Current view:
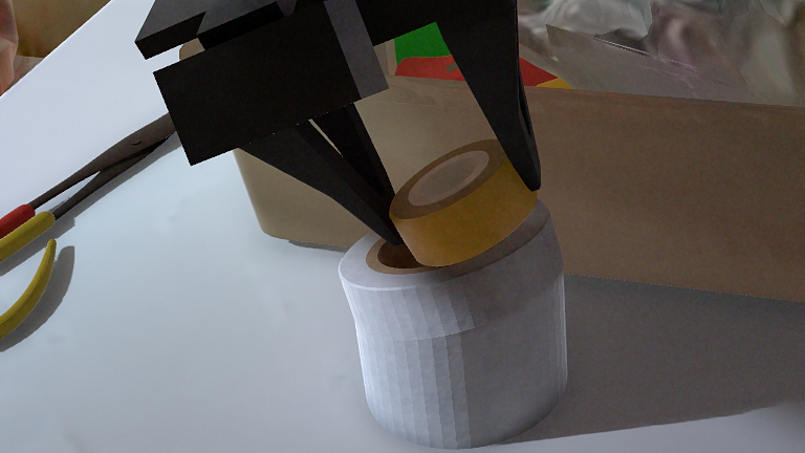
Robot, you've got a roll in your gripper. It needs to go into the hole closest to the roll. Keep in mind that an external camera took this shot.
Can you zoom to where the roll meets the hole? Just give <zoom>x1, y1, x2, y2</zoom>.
<zoom>290, 63, 680, 453</zoom>
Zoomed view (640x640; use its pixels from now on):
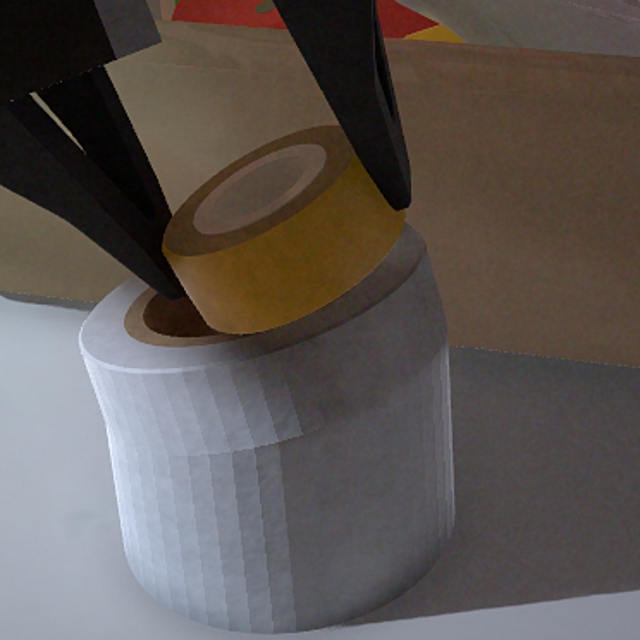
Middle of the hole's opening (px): (249, 286)
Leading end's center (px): (306, 267)
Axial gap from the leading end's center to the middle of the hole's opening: 0.0081 m
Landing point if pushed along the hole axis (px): (318, 305)
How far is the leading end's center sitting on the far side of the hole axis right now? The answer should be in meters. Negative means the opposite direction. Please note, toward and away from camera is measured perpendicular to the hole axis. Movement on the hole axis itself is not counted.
-0.0212
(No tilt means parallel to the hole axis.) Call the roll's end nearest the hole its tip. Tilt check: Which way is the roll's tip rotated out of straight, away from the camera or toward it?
The tip is rotated 3° away from the camera.
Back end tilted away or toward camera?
toward
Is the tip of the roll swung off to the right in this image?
Yes.
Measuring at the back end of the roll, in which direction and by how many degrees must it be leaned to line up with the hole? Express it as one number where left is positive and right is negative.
-13°
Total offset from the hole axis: 0.0241 m
